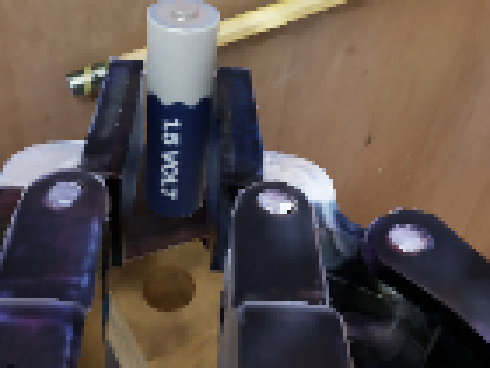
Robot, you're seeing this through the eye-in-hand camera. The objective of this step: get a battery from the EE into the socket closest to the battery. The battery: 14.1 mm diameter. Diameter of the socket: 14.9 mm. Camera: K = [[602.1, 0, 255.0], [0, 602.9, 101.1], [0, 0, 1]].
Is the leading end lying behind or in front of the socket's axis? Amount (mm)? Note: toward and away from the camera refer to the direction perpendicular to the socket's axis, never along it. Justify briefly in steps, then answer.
Leading end at [174, 197], socket at [169, 288]
Gap along the axis ≈ 38.2 mm
Pushed straight in, it lands at [170, 292]
Its miss has a component of 4.7 px toward the viewer
Scale that way ≈ 3.08 px/mm
Offset = 4.7 / 3.08 = 1.5 mm
Final answer: 1.5 mm in front
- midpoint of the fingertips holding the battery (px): [178, 103]
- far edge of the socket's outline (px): [170, 266]
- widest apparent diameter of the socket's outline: 54 px
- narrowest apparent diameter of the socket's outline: 45 px
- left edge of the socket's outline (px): [142, 288]
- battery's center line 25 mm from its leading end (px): [178, 113]
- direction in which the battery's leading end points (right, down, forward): [-0.11, 0.81, 0.57]
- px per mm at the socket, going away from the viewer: 3.1
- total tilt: 2°
